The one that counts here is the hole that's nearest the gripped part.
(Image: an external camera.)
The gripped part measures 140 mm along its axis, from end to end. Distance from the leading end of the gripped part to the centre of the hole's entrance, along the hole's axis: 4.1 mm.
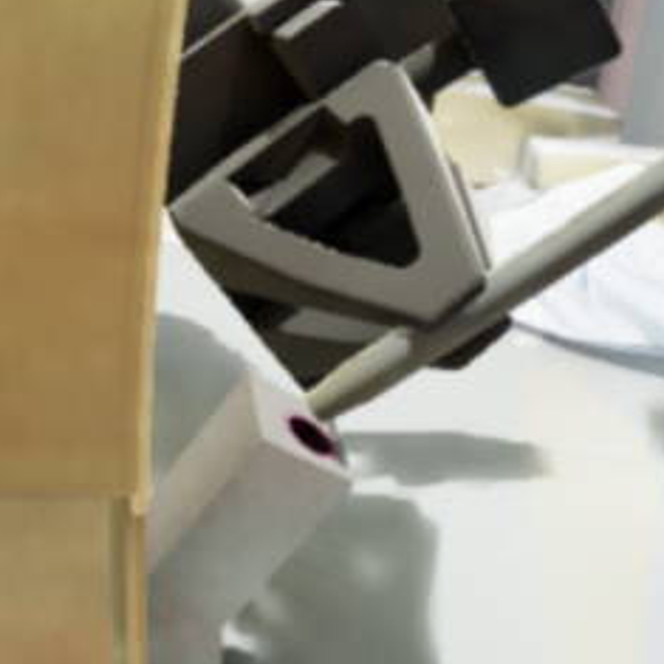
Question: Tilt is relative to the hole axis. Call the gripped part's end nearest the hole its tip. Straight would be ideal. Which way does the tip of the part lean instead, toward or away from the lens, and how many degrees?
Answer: Toward the lens, 11.1°

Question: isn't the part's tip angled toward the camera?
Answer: yes

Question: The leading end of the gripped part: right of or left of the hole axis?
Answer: Left

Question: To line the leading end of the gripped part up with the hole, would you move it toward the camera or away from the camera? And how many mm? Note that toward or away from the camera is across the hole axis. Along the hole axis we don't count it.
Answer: Toward, 1.4 mm

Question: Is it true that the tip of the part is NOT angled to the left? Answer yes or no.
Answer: no

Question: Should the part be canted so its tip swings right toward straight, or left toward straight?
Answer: Right

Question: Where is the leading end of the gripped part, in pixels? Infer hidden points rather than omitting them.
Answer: (313, 409)

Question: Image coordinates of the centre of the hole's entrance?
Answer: (310, 435)

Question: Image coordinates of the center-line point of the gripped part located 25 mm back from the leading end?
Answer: (423, 340)

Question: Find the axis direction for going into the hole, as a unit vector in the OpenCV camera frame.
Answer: [-0.64, 0.76, 0.12]

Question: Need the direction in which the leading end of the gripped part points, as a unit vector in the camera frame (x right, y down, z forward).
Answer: [-0.84, 0.54, -0.08]

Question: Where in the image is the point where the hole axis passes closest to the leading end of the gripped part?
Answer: (323, 421)

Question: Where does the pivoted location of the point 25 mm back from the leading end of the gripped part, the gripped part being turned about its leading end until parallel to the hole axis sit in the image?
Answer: (394, 314)

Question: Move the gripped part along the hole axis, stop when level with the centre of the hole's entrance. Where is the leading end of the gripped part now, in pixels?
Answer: (301, 424)
